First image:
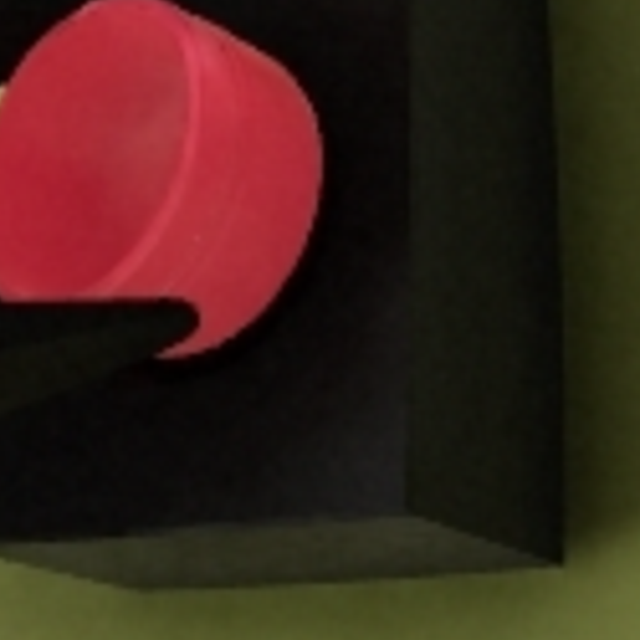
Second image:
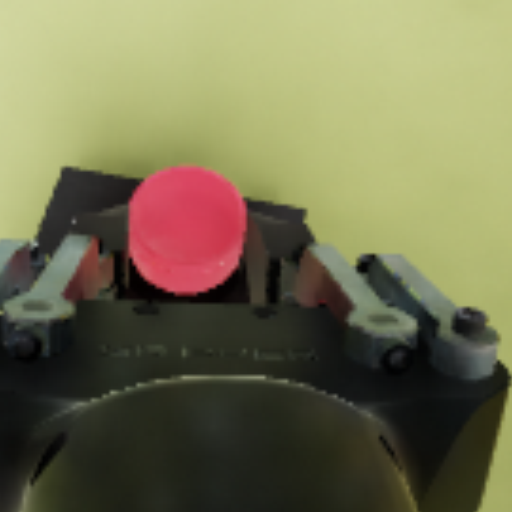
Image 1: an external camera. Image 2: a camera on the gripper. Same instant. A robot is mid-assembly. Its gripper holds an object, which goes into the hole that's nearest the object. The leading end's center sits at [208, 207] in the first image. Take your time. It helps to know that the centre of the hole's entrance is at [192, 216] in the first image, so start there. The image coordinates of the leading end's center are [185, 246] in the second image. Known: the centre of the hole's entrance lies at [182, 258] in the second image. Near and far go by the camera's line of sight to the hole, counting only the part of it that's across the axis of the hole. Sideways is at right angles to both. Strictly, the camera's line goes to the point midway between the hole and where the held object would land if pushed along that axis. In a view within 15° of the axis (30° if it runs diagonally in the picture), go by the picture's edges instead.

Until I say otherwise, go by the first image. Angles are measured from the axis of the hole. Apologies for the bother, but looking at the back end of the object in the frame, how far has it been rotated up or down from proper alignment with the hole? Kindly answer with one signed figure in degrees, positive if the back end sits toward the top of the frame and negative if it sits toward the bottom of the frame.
-4°

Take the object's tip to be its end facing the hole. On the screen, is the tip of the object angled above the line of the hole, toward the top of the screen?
Yes

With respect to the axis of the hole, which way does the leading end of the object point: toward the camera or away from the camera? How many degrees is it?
toward, 3 degrees

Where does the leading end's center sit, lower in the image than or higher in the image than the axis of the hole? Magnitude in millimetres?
higher, 2 mm

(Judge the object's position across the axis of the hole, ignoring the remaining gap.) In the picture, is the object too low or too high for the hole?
It's too high in the picture.

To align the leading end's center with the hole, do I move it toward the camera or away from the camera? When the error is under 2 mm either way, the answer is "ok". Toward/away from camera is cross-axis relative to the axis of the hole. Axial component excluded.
away
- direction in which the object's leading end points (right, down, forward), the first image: [0.70, 0.32, 0.64]
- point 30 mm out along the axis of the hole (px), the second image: [184, 192]
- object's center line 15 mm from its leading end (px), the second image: [187, 219]
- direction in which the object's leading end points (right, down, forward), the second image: [0.02, 0.55, 0.84]
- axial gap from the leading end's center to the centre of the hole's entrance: 1 mm
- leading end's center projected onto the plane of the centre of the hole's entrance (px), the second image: [185, 249]
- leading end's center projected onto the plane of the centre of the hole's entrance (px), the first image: [217, 211]

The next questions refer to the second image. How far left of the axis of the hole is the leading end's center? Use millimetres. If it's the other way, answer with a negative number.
-1

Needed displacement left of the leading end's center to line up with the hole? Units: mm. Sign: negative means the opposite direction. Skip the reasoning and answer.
1

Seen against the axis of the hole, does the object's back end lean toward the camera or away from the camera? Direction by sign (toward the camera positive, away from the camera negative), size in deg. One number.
5

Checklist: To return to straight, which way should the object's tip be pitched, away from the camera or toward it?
The tip should be pitched 5° toward the camera.
